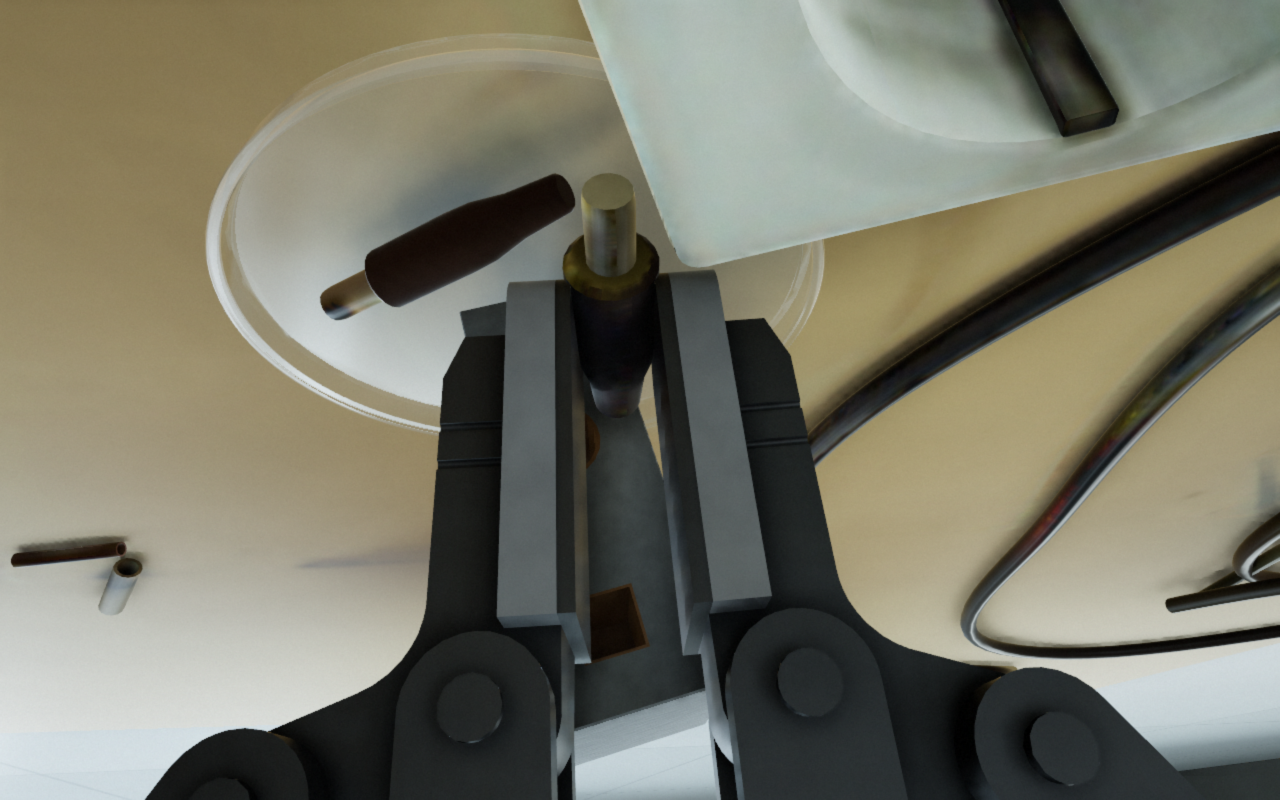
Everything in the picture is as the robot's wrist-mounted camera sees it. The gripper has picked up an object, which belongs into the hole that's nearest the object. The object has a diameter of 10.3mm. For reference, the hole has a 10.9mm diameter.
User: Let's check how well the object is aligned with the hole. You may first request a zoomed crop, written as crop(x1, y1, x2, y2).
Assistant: crop(430, 150, 780, 500)
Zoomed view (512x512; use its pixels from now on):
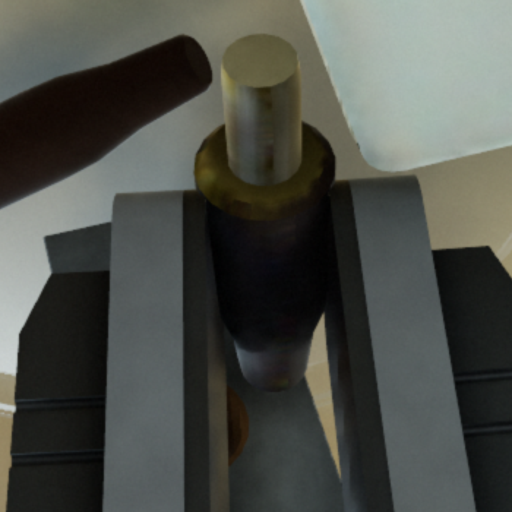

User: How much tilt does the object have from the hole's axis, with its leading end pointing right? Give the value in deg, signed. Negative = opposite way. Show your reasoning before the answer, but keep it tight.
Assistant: Leading end at (274, 366)
30 mm back along its center line: (264, 144)
If it were straight, that would be at (272, 154)
The difference has a component of 7.1 px left
At about 14.03 px/mm, that's 7.1 / 14.03 = 0.5 mm
Its rear end leans asin(0.5 / 30) = 1° that way, so its leading end points right
=> +1

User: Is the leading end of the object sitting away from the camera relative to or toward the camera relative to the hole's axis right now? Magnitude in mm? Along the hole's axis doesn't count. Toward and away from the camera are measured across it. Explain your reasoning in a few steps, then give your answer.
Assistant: Leading end at (274, 366), hole at (188, 426)
Gap along the axis ≈ 8.7 mm
Pushed straight in, it lands at (274, 409)
Its miss has a component of 9.7 px away from the camera
Scale that way ≈ 8.9 px/mm
Offset = 9.7 / 8.9 = 1.1 mm
=> 1.1 mm away

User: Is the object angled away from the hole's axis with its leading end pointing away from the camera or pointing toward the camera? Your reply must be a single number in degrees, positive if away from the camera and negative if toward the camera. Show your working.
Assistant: If it were straight, the object would be seen about 30° from end-on
It's seen about 32° from end-on
Its rear end leans 32 - 30 = 2° away from the camera, so its leading end points toward the camera
=> -2
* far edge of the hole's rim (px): (185, 378)
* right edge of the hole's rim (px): (243, 421)
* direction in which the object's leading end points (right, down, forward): [0.00, 0.53, 0.85]
